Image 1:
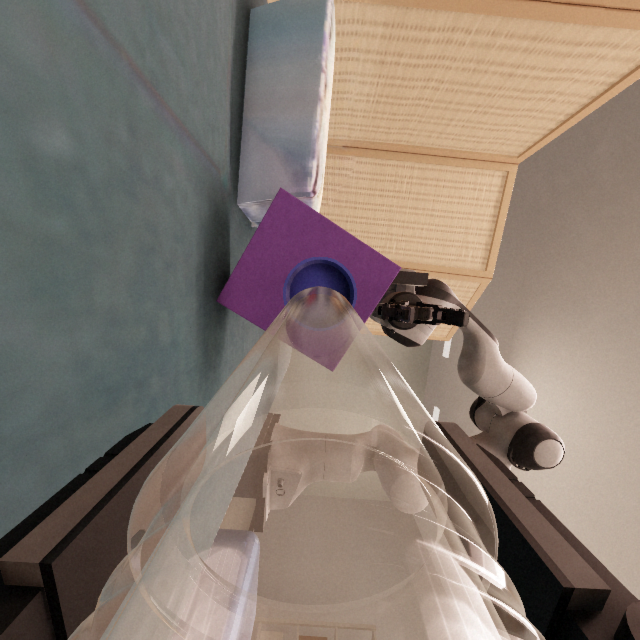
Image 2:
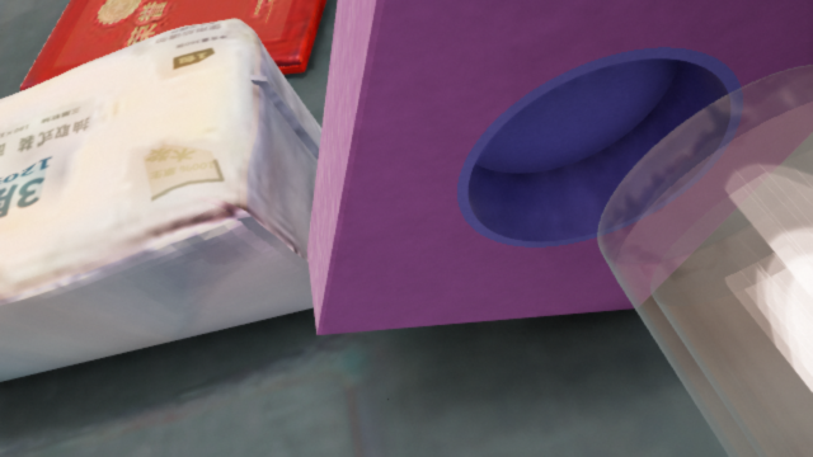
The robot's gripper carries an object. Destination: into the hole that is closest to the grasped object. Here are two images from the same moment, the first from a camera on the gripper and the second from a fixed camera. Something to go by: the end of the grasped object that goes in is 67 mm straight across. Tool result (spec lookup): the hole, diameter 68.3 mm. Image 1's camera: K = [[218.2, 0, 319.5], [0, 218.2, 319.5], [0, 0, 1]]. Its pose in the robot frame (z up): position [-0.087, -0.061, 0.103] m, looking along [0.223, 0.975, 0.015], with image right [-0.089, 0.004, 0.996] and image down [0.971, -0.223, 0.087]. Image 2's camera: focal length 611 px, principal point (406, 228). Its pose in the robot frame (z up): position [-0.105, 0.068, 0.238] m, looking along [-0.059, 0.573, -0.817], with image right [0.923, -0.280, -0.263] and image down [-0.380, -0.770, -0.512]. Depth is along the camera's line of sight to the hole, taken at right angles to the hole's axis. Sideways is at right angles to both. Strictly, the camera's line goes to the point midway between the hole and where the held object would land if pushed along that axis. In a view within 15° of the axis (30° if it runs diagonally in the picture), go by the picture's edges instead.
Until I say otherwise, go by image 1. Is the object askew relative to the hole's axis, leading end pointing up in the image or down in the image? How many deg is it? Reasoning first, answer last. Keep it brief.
Leading end at (318, 321)
50 mm back along its center line: (318, 339)
If it were straight, that would be at (318, 331)
The difference has a component of 9.0 px down in the image
At about 1.37 px/mm, that's 9.0 / 1.37 = 6.6 mm
Its rear end leans asin(6.6 / 50) = 8° that way, so its leading end points up in the image
Final answer: up, 8°
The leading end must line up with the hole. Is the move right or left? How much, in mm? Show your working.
Leading end at (318, 321), hole at (319, 294)
Gap along the axis ≈ 16.0 mm
Pushed straight in, it lands at (318, 319)
Its miss has a component of 1.1 px left
Scale that way ≈ 0.99 px/mm
Offset = 1.1 / 0.99 = 1.1 mm
Final answer: right, 1.1 mm
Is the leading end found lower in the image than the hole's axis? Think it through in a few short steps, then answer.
Leading end at (318, 321), hole at (319, 294)
Gap along the axis ≈ 16.0 mm
Pushed straight in, it lands at (318, 319)
Its miss has a component of 24.9 px down in the image
Scale that way ≈ 0.99 px/mm
Offset = 24.9 / 0.99 = 25.2 mm
Final answer: yes
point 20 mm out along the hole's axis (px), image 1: (320, 294)
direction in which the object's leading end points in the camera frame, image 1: [0.00, -0.26, 0.97]
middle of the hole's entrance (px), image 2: (596, 165)
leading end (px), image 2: (724, 179)
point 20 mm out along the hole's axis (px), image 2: (626, 227)
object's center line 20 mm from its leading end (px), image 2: (779, 243)
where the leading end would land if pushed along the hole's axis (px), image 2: (693, 131)
